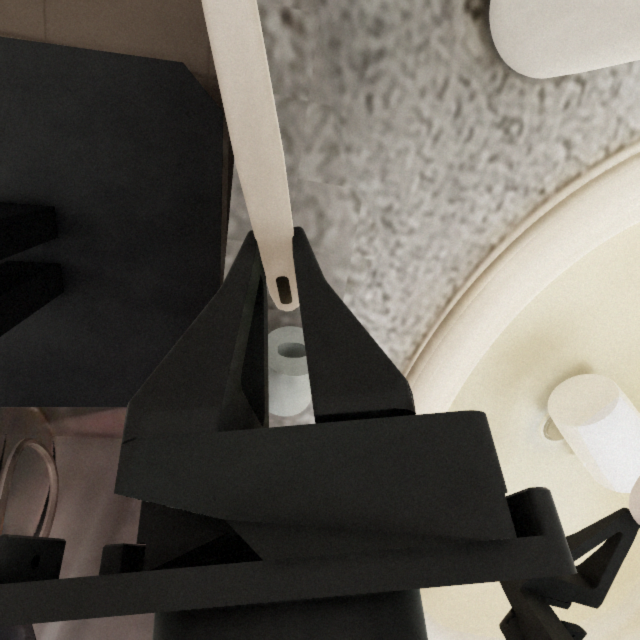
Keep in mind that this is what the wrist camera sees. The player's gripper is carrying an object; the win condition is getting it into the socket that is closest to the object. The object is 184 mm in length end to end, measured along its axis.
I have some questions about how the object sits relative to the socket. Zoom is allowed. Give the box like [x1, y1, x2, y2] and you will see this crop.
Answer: [210, 220, 380, 390]
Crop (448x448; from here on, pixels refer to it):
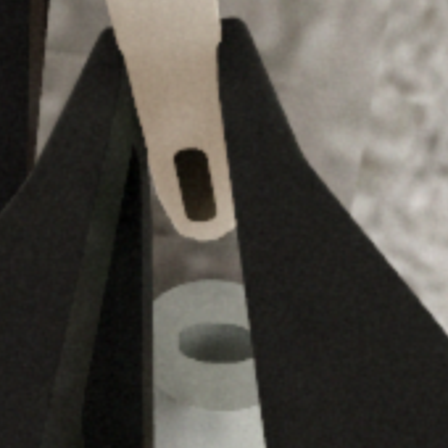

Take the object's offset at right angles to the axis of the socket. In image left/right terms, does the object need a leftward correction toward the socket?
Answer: No

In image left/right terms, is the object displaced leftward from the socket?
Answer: Yes

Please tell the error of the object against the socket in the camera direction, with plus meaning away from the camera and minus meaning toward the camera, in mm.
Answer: +1.8 mm

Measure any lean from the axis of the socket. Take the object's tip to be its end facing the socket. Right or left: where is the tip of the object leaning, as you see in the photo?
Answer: right

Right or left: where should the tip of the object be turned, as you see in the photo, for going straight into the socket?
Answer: left

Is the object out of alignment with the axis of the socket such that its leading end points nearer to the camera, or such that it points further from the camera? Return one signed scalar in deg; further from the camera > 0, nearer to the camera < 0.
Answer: 11

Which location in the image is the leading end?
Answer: (207, 231)

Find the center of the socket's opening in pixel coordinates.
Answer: (218, 342)

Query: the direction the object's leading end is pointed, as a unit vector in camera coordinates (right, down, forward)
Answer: [0.04, 0.51, 0.86]

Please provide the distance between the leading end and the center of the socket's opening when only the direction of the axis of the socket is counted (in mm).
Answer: 25.1

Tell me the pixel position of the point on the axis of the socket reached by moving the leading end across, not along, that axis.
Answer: (237, 246)

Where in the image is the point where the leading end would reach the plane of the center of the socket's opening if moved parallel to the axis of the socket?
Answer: (191, 329)

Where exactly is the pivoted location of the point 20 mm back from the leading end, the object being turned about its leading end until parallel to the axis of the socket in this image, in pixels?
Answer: (223, 137)
